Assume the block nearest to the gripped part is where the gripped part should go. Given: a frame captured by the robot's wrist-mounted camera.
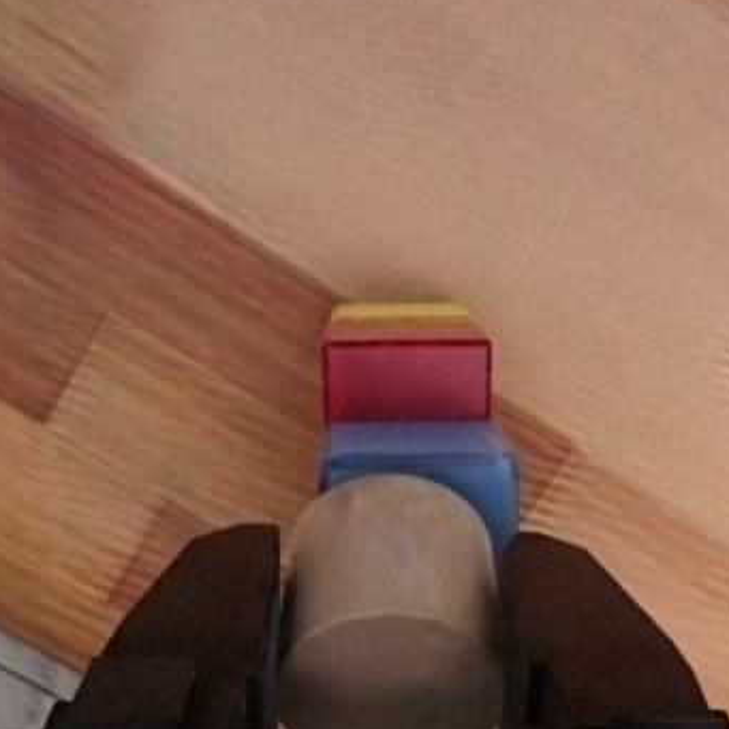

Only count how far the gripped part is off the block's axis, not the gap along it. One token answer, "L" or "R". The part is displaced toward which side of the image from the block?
L
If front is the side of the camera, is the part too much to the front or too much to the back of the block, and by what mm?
Too much to the front, 2 mm.
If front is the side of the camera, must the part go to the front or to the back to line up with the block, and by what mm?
To the back, 2 mm.
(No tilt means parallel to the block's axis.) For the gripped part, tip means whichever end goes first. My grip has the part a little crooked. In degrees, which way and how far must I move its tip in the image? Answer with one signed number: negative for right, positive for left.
3.7°
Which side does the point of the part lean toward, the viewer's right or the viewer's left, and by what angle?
The viewer's right, 3.7°
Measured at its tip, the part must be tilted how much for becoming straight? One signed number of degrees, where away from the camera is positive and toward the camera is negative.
+21.1°
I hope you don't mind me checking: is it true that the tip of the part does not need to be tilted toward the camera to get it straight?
Yes
